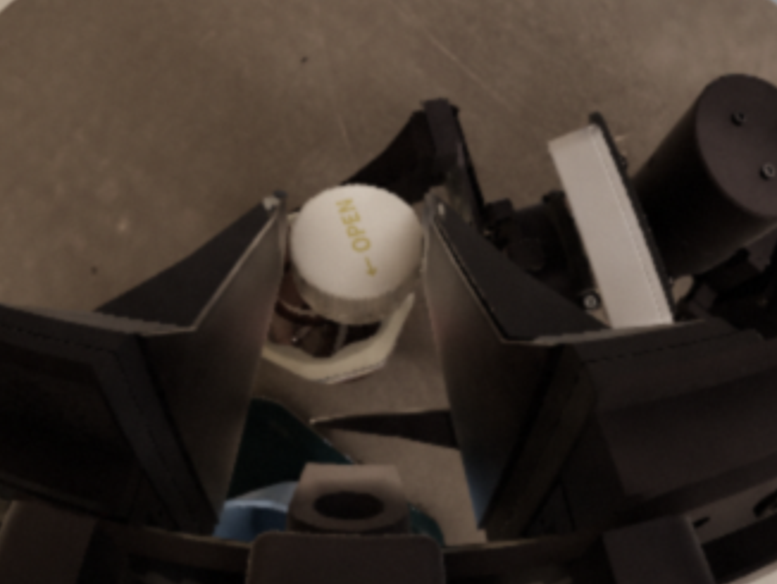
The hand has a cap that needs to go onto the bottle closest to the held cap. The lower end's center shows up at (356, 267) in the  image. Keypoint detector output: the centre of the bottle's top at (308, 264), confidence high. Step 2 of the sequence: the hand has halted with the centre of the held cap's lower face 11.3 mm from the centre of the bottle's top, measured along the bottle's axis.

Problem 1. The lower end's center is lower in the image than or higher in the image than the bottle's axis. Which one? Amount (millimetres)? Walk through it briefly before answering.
Lower end at (356, 267), bottle at (308, 264)
Gap along the axis ≈ 11.3 mm
Pushed straight on, it lands at (356, 276)
Its miss has a component of 11.6 px down in the image
Scale that way ≈ 3.67 px/mm
Offset = 11.6 / 3.67 = 3.2 mm
Final answer: Lower, 3.2 mm
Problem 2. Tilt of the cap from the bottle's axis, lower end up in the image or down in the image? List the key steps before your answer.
Lower end at (356, 267)
10 mm back along its center line: (356, 248)
If it were straight, that would be at (355, 258)
The difference has a component of 10.6 px up in the image
At about 4.26 px/mm, that's 10.6 / 4.26 = 2.5 mm
Its upper end leans asin(2.5 / 10) = 14° that way, so its lower end points down in the image
Final answer: Down
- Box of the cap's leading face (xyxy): [293, 216, 418, 325]
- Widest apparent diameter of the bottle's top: 93 px
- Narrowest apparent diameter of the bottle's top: 89 px
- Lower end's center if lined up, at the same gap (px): (304, 254)
